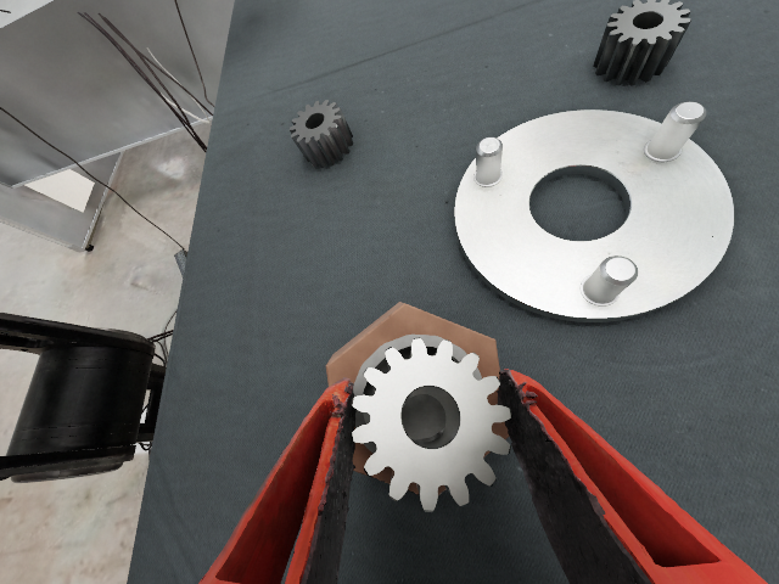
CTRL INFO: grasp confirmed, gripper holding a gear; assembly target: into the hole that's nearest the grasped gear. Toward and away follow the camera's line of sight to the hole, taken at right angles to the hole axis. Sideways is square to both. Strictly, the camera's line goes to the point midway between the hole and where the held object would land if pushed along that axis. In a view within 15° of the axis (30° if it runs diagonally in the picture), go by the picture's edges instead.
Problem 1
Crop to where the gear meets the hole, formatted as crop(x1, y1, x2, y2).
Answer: crop(260, 250, 520, 510)
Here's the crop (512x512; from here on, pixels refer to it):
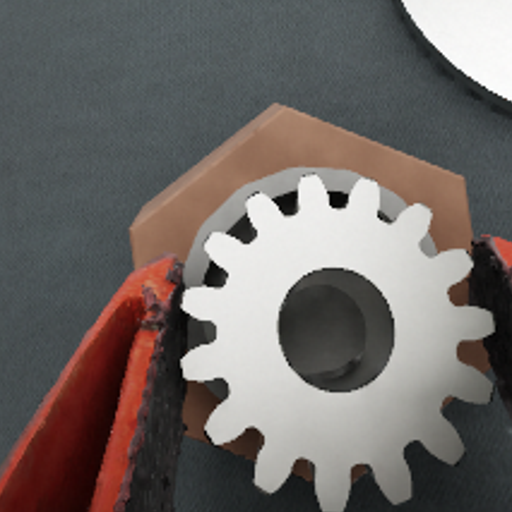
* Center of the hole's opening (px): (313, 300)
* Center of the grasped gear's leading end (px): (321, 330)
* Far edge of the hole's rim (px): (357, 402)
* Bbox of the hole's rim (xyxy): [202, 189, 423, 411]
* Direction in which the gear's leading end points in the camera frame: [0.03, 0.38, 0.92]
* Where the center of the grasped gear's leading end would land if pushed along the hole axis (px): (310, 303)
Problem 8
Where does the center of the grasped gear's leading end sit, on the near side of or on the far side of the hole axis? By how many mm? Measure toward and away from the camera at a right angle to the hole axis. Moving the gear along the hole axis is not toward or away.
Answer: 0 mm
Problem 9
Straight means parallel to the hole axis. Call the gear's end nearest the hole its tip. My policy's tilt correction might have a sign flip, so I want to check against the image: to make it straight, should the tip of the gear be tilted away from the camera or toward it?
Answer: The tip should be tilted toward the camera.
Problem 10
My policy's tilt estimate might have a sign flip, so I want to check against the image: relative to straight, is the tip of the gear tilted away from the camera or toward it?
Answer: The tip is tilted away from the camera.
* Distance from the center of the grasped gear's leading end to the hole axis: 1 mm
